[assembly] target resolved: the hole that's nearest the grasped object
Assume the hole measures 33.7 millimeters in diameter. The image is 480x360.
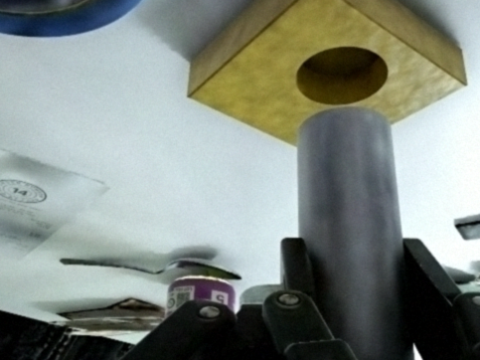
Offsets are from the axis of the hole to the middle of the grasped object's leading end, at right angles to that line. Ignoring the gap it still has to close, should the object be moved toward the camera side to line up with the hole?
No
